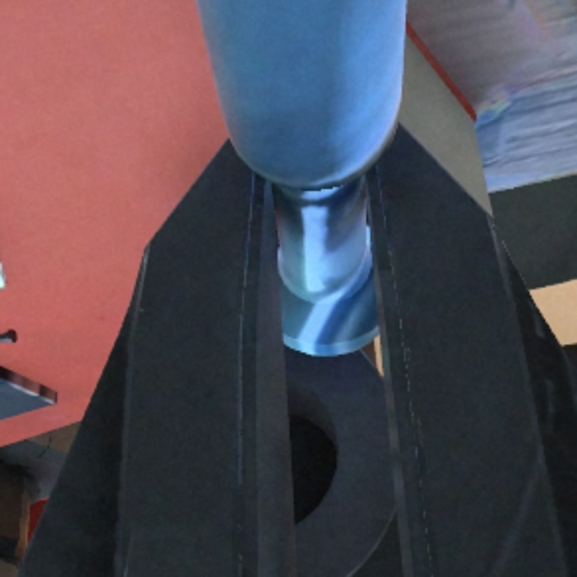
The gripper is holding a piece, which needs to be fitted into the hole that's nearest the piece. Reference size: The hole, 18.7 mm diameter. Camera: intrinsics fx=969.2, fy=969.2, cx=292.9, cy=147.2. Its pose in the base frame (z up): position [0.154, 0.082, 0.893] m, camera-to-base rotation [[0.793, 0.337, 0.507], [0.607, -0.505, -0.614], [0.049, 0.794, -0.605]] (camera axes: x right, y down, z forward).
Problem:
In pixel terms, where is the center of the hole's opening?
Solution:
(258, 450)
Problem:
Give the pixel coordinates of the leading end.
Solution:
(326, 284)
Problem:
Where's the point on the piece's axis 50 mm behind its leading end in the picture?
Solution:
(312, 29)
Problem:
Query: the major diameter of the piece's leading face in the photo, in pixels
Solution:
150 px
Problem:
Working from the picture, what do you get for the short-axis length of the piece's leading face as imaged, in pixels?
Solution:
139 px
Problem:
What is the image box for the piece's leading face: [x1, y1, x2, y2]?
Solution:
[251, 217, 401, 357]
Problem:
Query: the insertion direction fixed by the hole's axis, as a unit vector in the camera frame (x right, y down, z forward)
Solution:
[0.06, 0.39, 0.92]
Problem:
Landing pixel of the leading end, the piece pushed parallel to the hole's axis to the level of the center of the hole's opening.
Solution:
(328, 302)
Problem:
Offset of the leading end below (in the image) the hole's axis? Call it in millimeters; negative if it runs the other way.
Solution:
-17.7
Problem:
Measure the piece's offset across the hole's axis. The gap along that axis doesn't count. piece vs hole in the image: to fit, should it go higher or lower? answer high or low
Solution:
low
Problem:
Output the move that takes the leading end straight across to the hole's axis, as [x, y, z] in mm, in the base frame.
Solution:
[-4.5, -9.5, 16.6]
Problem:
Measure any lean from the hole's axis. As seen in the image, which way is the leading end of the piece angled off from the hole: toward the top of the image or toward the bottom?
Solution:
bottom
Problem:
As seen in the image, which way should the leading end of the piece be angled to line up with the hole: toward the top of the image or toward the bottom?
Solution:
top
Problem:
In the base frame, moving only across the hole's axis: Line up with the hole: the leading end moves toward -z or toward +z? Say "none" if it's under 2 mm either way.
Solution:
+z
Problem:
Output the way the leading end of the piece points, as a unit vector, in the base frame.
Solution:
[0.65, -0.75, -0.13]
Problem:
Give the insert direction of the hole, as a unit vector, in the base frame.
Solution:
[0.64, -0.73, -0.24]
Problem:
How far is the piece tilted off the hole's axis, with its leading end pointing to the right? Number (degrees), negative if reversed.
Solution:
-1
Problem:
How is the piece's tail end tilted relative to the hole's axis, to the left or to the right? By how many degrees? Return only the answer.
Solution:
right, 1°
